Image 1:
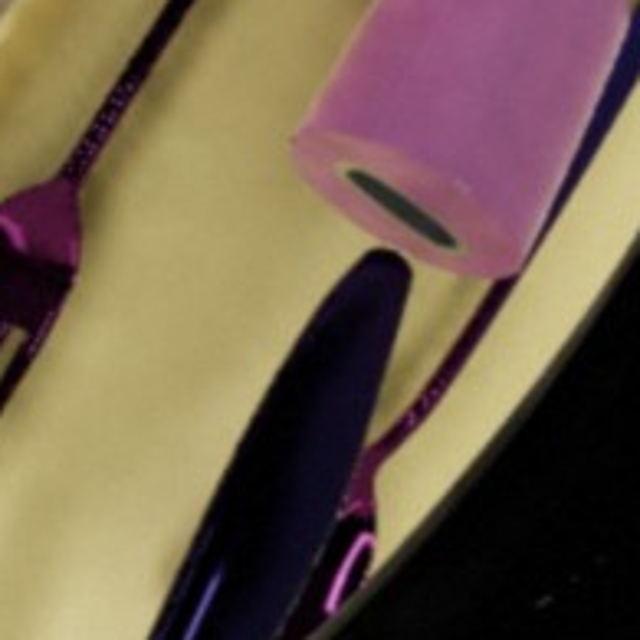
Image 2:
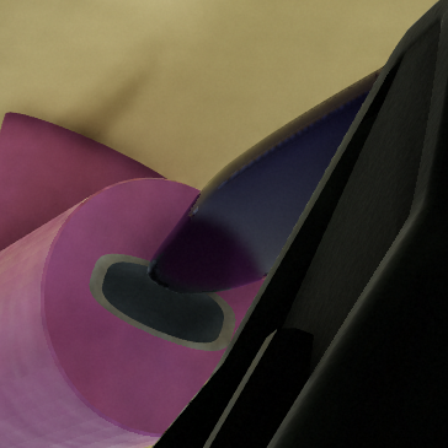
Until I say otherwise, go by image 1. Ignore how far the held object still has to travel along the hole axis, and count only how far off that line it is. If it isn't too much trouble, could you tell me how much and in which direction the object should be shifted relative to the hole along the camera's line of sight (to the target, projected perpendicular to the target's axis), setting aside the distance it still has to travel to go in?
2.3 mm toward the camera
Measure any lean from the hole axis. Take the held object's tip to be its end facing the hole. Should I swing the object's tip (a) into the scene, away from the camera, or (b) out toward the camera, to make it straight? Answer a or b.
a
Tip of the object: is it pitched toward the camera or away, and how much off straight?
Toward, 2°
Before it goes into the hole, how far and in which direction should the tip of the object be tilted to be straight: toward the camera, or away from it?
2° away from the camera
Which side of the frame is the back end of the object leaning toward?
Right
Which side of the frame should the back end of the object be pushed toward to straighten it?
Left
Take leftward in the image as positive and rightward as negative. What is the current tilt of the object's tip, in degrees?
5°
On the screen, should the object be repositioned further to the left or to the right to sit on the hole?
It should be repositioned further to the left.
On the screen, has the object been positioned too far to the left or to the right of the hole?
It has been positioned too far to the right.
